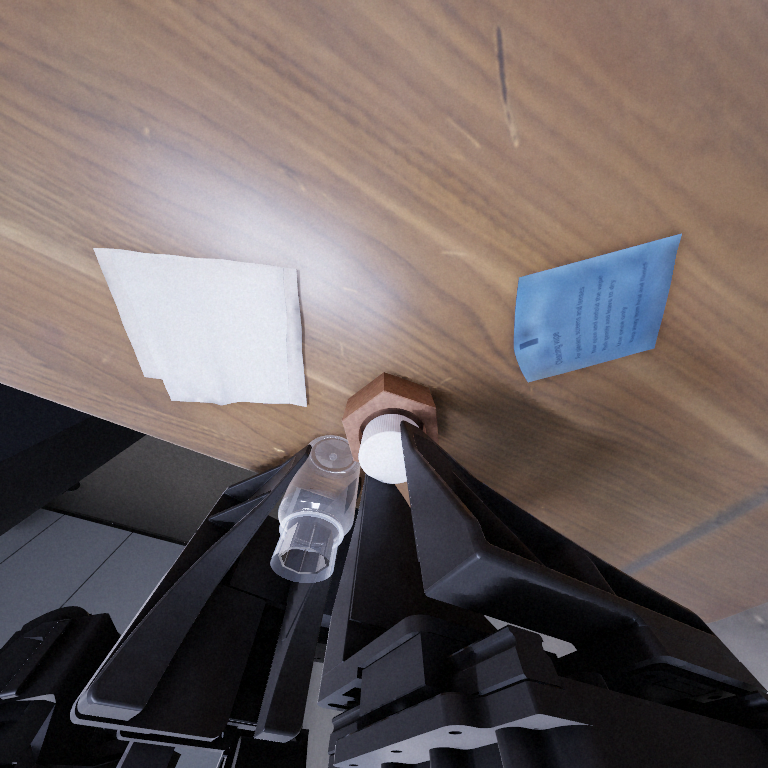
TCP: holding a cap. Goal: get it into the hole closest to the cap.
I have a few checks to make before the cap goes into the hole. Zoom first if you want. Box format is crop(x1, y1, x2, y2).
crop(340, 370, 470, 500)
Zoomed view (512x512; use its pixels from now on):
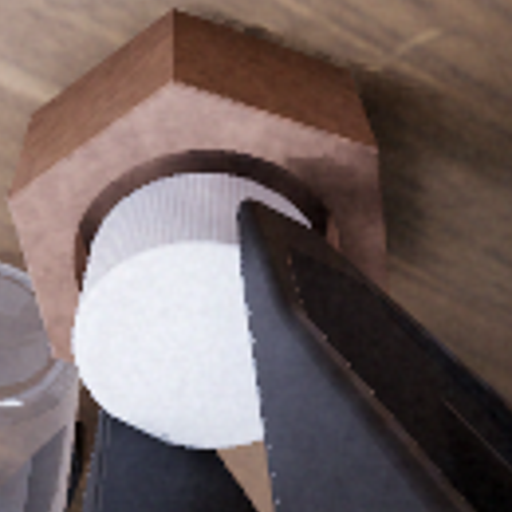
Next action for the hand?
Tilt the cap's tail end 3° right and 2° to the far side, pivoting on its leading end. Then slide it straight in.
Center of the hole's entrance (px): (205, 262)
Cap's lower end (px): (206, 272)
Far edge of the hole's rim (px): (210, 361)
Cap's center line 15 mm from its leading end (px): (203, 338)
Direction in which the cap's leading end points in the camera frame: [0.06, -0.41, 0.91]
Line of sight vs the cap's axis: 38°
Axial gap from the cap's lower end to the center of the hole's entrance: 3 mm
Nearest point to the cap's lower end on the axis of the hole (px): (206, 273)
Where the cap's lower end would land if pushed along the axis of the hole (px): (206, 262)
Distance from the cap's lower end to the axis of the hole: 0 mm
